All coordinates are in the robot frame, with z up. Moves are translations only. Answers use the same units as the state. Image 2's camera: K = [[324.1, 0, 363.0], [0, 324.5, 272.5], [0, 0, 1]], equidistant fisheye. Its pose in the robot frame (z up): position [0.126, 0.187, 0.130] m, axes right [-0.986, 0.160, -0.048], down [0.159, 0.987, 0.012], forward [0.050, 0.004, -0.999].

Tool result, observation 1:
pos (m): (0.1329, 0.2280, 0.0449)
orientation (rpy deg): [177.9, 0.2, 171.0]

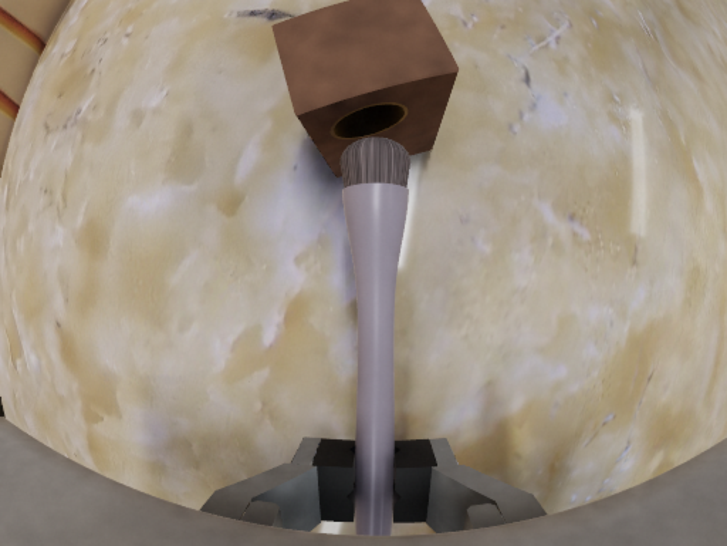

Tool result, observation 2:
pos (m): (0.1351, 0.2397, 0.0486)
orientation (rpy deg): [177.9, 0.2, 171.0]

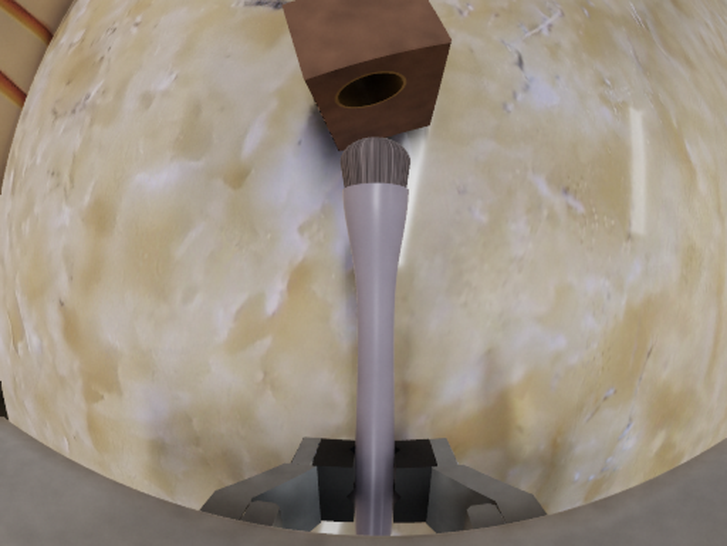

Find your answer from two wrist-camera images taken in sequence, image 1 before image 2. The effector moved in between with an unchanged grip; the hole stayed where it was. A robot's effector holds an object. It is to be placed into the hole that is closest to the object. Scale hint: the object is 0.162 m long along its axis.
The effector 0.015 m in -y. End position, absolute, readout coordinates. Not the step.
(0.1351, 0.2247, 0.0486)
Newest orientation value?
[177.9, 0.2, 171.0]
